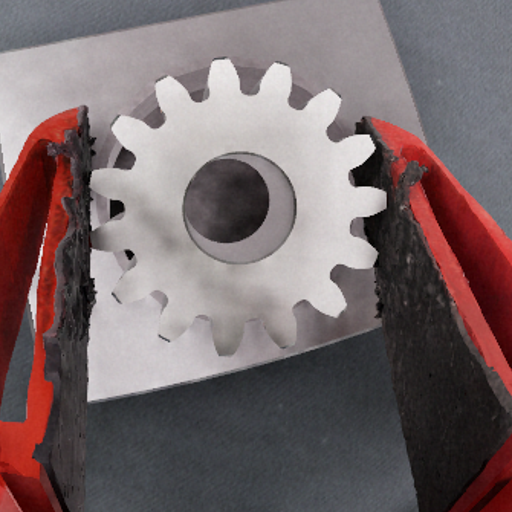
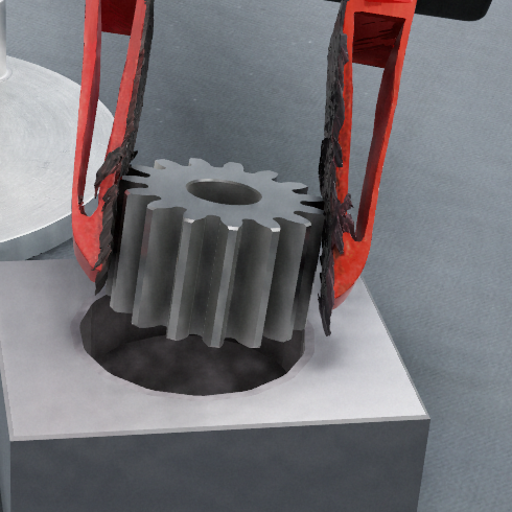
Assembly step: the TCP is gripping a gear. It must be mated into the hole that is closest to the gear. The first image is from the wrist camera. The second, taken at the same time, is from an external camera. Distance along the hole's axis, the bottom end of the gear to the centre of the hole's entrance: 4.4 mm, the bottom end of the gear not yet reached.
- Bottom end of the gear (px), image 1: [226, 200]
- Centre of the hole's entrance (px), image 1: [235, 185]
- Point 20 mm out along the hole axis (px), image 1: [256, 166]
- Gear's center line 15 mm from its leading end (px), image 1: [233, 204]
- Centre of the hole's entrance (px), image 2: [192, 332]
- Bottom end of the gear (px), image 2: [206, 307]
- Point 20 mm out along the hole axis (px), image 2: [197, 248]
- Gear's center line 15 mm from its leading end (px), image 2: [216, 239]
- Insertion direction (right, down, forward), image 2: [-0.04, 0.83, 0.56]
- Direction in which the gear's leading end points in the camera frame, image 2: [-0.13, 0.90, 0.42]
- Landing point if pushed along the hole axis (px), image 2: [204, 325]
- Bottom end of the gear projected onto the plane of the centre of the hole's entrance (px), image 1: [223, 203]
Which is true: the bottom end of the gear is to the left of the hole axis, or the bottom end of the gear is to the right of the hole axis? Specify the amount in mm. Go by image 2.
2 mm right
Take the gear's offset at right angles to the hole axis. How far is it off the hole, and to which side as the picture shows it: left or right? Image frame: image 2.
2 mm to the right
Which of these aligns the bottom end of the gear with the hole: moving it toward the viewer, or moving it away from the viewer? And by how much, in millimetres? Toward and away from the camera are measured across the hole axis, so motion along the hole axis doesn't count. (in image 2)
3 mm toward
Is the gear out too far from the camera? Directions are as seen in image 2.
Yes
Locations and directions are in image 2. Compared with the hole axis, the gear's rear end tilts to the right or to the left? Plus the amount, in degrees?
5 degrees right
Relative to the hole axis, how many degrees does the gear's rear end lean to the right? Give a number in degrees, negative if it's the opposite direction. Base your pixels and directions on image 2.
5
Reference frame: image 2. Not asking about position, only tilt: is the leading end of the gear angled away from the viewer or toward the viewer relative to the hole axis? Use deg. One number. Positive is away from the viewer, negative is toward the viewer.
-9
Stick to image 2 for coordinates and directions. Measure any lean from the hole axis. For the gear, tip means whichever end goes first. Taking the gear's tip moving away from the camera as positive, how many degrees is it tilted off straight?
-9°
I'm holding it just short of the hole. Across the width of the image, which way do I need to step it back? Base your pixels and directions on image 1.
To the right.
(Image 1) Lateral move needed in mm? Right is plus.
2 mm
